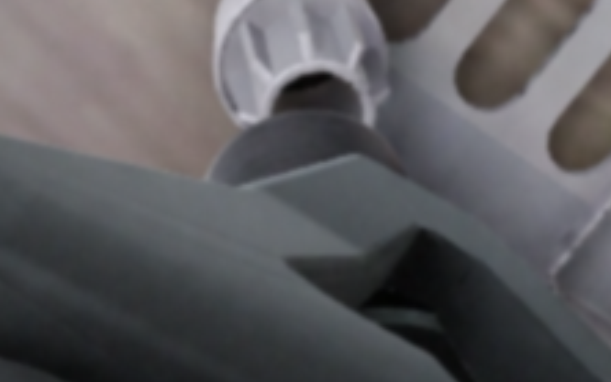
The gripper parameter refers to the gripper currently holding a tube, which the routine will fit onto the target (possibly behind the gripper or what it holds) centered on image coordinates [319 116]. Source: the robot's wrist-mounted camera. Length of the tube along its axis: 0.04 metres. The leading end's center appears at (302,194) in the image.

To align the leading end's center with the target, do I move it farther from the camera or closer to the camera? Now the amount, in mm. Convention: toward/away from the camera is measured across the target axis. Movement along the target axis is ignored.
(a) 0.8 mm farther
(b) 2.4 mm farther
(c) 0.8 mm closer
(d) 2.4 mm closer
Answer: d
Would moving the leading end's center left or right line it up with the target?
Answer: right
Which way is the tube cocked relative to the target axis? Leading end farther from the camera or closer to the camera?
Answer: closer
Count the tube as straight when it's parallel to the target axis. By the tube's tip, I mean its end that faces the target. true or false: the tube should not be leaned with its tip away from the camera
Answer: false
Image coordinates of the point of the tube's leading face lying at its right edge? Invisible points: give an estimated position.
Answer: (400,166)
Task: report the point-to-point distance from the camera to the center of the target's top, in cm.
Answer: 14.8 cm
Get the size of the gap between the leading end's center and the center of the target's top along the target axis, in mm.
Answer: 15.0 mm
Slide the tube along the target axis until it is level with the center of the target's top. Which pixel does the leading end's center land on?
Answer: (289,143)
